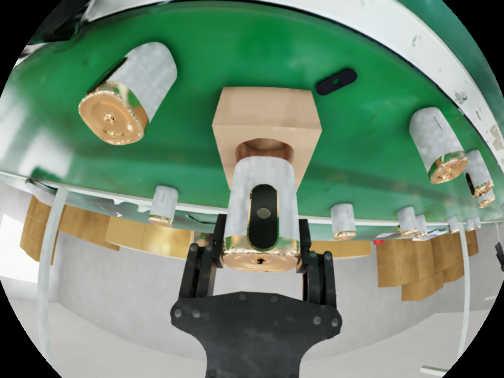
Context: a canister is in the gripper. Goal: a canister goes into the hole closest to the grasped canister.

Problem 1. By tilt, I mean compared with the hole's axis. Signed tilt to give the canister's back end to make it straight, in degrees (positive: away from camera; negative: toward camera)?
+11°
